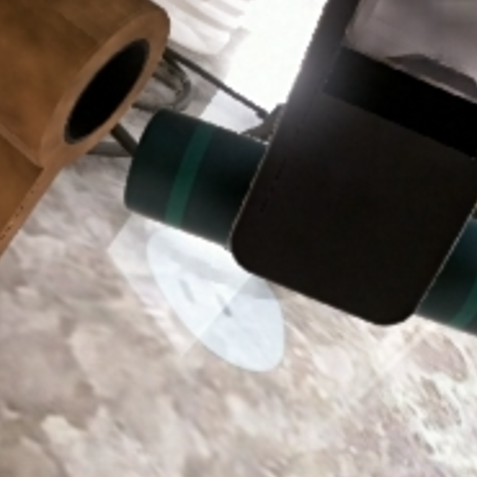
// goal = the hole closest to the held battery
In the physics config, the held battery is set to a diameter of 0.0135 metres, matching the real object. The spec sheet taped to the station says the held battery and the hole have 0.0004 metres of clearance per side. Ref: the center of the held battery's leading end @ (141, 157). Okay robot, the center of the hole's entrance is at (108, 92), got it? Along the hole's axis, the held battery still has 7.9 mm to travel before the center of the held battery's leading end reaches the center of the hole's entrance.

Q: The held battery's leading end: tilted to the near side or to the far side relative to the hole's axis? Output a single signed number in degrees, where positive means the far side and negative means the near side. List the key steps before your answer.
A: If it were straight, the held battery would be seen about 78° from end-on
It's seen about 79° from end-on
Its back end leans 79 - 78 = 1° to the far side, so its leading end points to the near side
=> -1

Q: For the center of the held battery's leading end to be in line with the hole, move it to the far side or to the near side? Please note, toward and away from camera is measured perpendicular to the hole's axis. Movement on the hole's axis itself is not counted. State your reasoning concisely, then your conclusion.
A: Leading end at (141, 157), hole at (108, 92)
Gap along the axis ≈ 7.9 mm
Pushed straight in, it lands at (93, 118)
Its miss has a component of 4.4 px to the far side
Scale that way ≈ 2.43 px/mm
Offset = 4.4 / 2.43 = 1.8 mm
=> near side

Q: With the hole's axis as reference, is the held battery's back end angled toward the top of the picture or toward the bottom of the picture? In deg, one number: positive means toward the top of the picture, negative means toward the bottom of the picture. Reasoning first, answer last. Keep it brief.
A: Leading end at (141, 157)
30 mm back along its center line: (372, 240)
If it were straight, that would be at (333, 311)
The difference has a component of 79.3 px toward the top of the picture
At about 8.33 px/mm, that's 79.3 / 8.33 = 9.5 mm
Its back end leans asin(9.5 / 30) = 18° that way, so its leading end points toward the bottom of the picture
=> 18

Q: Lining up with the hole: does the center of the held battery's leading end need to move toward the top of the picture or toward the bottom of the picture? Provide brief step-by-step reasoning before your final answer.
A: Leading end at (141, 157), hole at (108, 92)
Gap along the axis ≈ 7.9 mm
Pushed straight in, it lands at (93, 118)
Its miss has a component of 29.7 px toward the bottom of the picture
Scale that way ≈ 8.06 px/mm
Offset = 29.7 / 8.06 = 3.7 mm
=> up
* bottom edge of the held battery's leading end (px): (121, 209)
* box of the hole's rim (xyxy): [68, 44, 145, 139]
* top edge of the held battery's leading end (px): (160, 105)
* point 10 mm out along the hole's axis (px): (171, 142)
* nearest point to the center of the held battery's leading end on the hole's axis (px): (157, 131)
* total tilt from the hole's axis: 18°
